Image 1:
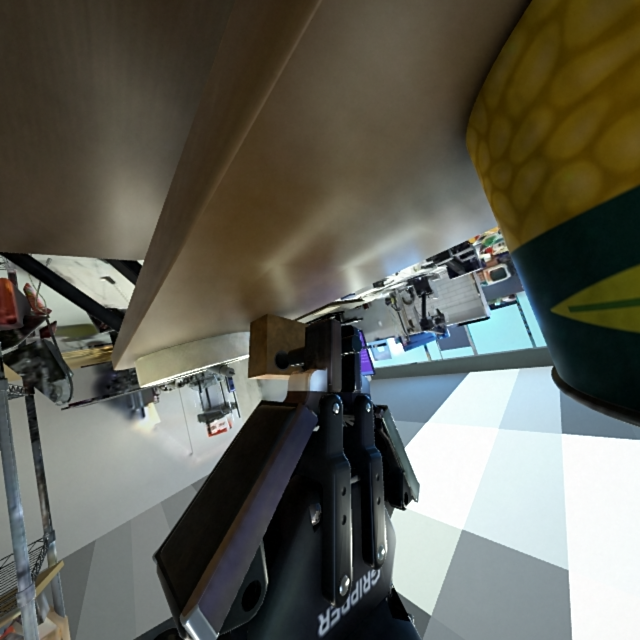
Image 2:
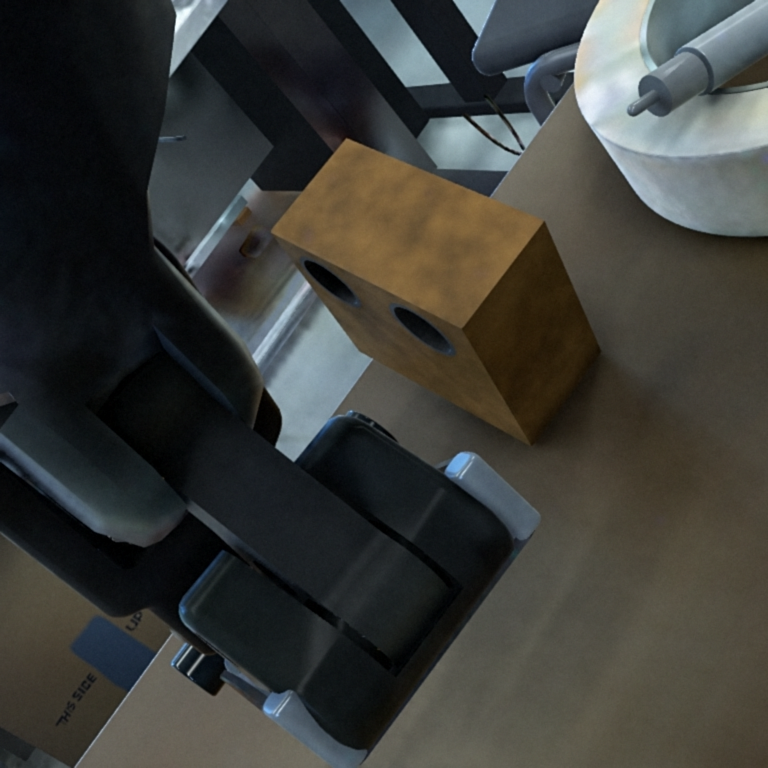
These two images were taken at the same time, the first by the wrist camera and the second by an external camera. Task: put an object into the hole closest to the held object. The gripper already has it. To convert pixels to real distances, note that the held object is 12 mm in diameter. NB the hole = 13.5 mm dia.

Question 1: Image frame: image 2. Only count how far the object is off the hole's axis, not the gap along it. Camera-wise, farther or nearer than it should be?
Nearer

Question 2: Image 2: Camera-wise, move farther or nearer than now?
Farther

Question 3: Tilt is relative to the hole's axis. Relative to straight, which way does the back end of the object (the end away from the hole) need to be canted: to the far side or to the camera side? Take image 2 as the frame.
Far side

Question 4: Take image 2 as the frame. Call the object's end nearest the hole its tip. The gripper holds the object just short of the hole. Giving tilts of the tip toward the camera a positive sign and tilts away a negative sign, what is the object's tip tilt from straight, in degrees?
-4°

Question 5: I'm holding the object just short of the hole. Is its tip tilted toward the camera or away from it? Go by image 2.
Away from the camera.

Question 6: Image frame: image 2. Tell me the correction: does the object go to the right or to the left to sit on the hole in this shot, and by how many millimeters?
To the left, 4.5 millimeters

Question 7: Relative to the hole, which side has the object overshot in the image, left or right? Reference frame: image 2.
Right
